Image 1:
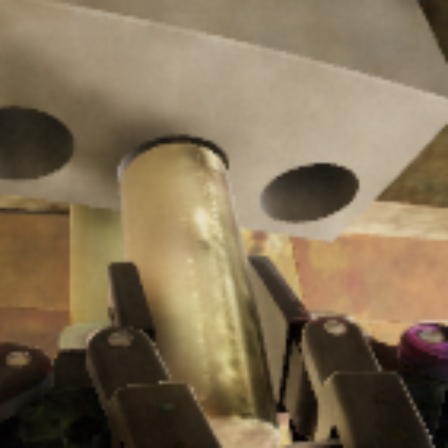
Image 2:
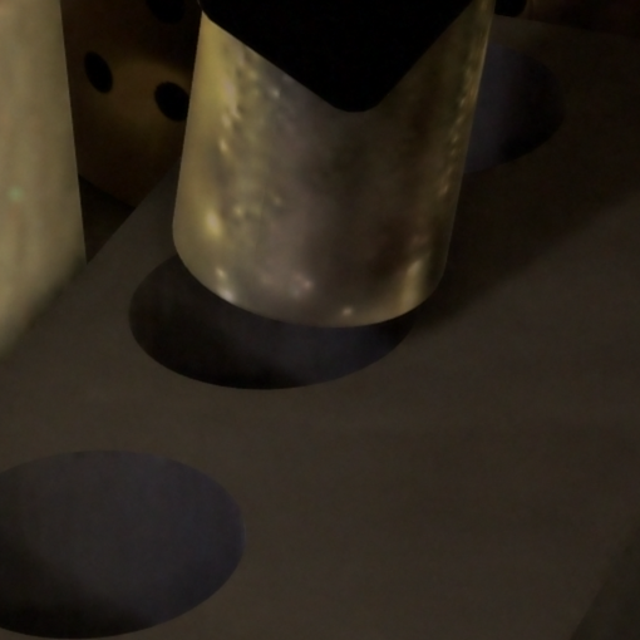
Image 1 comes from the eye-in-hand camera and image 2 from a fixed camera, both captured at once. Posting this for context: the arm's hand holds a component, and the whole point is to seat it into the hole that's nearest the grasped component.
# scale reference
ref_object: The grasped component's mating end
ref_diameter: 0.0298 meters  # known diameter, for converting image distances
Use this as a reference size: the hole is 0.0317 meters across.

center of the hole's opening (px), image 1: (173, 171)
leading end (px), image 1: (173, 183)
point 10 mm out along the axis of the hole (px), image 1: (176, 200)
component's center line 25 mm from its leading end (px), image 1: (185, 253)
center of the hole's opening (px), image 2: (273, 306)
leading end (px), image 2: (308, 248)
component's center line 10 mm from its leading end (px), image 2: (320, 172)
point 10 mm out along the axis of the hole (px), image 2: (268, 228)
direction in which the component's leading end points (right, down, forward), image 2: [-0.13, 0.78, 0.61]
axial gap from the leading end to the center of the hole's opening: 7.0 mm
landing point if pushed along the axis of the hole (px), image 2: (311, 303)
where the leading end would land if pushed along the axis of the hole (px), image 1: (171, 162)
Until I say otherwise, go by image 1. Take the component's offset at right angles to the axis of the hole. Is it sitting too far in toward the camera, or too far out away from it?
Too far in toward the camera
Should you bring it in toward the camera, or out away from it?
Out away from it
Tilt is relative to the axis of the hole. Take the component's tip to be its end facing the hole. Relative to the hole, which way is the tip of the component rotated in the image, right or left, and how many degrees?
Left, 3 degrees
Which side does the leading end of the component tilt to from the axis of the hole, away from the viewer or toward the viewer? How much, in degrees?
away, 10°
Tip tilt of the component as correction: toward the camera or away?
As correction, the tip should be tilted 10° toward the camera.
